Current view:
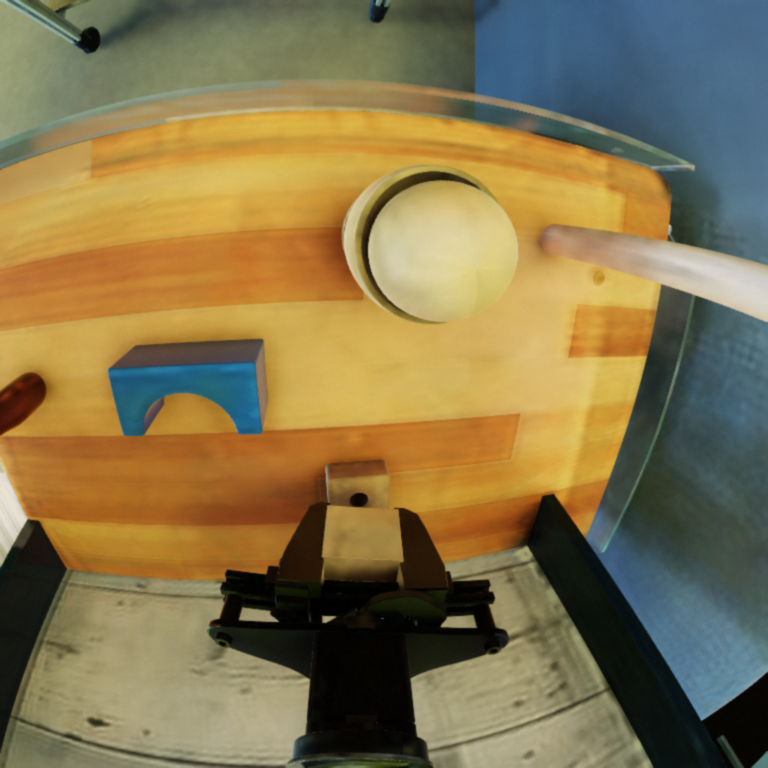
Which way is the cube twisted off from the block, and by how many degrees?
Clockwise, 4°
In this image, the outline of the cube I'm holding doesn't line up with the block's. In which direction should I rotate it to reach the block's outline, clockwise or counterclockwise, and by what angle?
Counterclockwise, 4°.
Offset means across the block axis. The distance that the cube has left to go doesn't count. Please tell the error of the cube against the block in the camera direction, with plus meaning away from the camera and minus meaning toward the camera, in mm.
-3.0 mm
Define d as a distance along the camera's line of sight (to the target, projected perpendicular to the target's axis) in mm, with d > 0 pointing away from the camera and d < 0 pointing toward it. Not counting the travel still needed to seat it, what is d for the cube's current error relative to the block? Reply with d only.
-3.0
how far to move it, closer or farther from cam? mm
farther, 3.0 mm
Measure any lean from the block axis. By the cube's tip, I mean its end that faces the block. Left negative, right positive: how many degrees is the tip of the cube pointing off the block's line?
8°
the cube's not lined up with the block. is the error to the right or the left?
to the left
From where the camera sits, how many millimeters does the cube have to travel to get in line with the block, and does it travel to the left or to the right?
2.0 mm, to the right
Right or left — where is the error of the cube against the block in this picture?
Left
